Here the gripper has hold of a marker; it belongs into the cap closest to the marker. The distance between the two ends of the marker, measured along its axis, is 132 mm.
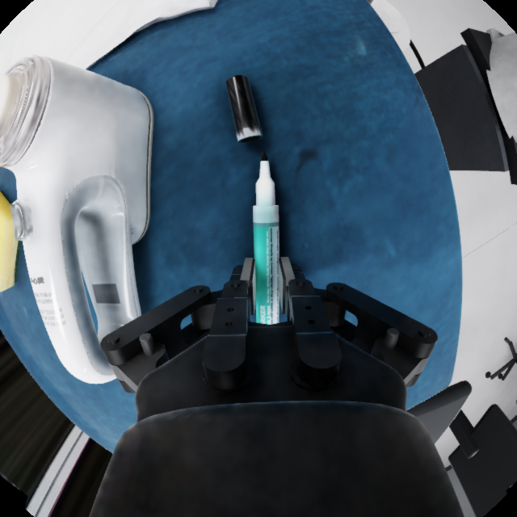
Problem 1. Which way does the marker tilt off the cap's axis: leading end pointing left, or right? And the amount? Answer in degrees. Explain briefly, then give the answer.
Leading end at [264, 152]
50 mm back along its center line: [266, 230]
If it were straight, that would be at [280, 228]
The difference has a component of 14.6 px left
At about 1.56 px/mm, that's 14.6 / 1.56 = 9.4 mm
Its tail end leans asin(9.4 / 50) = 11° that way, so its leading end points right
=> Right, 11 degrees
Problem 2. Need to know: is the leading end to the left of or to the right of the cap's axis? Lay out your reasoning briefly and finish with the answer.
Leading end at [264, 152], cap at [250, 139]
Gap along the axis ≈ 10.1 mm
Pushed straight in, it lands at [260, 137]
Its miss has a component of 10.5 px right
Scale that way ≈ 1.6 px/mm
Offset = 10.5 / 1.6 = 6.6 mm
=> Right
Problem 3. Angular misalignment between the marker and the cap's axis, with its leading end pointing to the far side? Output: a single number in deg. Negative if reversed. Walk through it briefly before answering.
If it were straight, the marker would be seen about 81° from end-on
It's seen about 79° from end-on
Its tail end leans 81 - 79 = 2° to the near side, so its leading end points to the far side
=> 2
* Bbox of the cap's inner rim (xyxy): [240, 136, 260, 142]
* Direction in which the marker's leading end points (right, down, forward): [-0.03, -0.97, -0.25]
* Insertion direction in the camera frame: [-0.21, -0.94, -0.28]
